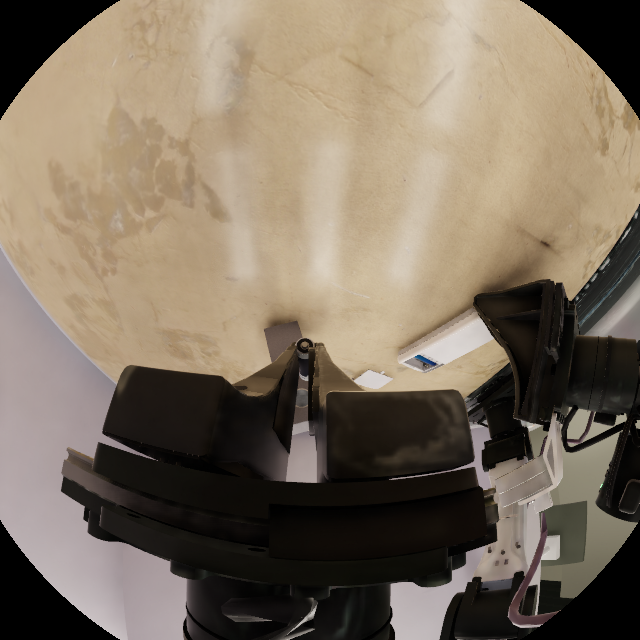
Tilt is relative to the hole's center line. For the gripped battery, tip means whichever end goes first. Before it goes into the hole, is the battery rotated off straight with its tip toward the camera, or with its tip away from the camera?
It's rotated with its tip away from the camera.
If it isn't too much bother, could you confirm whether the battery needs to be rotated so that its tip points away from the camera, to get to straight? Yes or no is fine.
No
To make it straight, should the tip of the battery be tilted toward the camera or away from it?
The tip should be tilted 5° toward the camera.
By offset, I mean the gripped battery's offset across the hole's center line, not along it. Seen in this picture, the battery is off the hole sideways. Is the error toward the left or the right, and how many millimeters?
Toward the right, 6 mm
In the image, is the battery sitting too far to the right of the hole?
Yes
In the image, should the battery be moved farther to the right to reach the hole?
No
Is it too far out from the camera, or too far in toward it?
Too far out from the camera, 4 mm.
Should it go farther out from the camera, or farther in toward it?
Farther in toward the camera, 4 mm.
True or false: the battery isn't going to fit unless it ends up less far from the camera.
True
